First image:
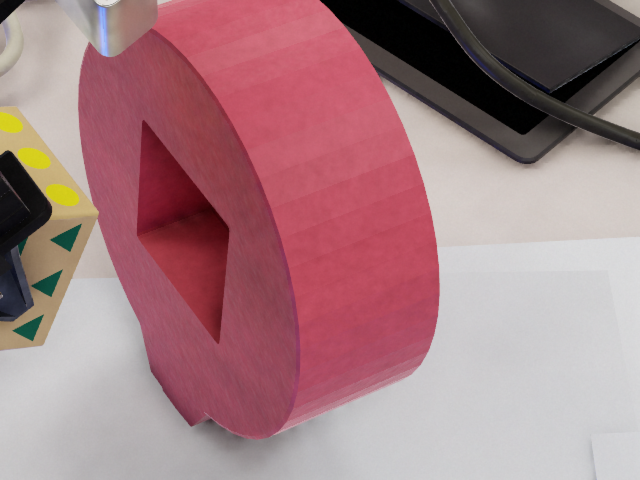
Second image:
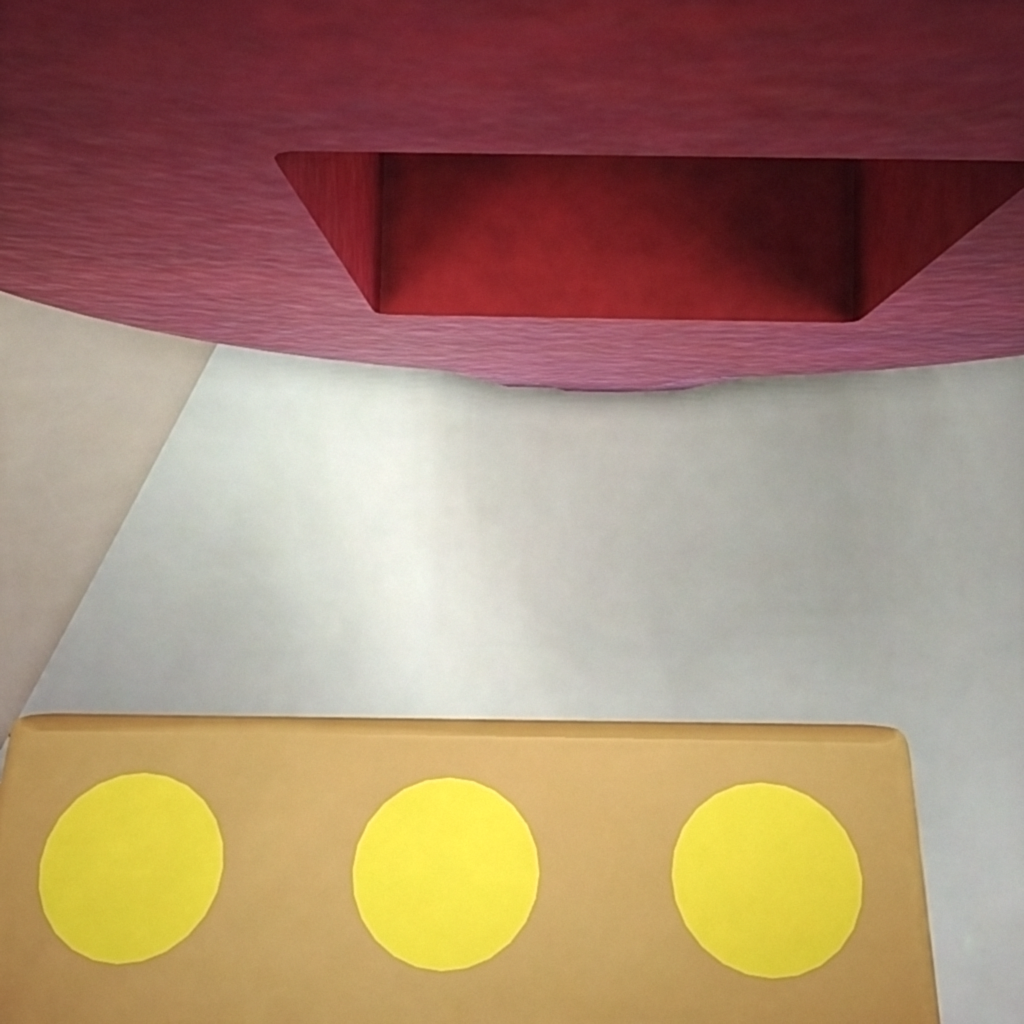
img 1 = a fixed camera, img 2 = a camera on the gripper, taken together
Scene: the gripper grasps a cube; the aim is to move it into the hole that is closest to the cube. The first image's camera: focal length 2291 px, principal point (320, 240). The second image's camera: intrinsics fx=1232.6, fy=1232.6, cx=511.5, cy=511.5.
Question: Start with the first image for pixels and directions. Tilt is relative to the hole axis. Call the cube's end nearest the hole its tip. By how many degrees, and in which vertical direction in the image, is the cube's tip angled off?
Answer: 12.8° down

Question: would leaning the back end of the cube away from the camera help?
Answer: yes

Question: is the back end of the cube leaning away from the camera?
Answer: no

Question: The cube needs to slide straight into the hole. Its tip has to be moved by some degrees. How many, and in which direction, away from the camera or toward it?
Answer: 16.7 degrees, toward the camera.

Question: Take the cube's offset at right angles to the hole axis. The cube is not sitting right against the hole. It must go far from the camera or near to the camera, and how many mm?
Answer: Far from the camera, by 3.4 mm.

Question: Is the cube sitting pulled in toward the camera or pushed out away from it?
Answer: Pulled in toward the camera, 3.4 mm.

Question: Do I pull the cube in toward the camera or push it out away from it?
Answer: Push it out away from the camera, 3.4 mm.

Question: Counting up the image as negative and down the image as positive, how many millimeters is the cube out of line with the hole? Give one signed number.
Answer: -19.7 mm
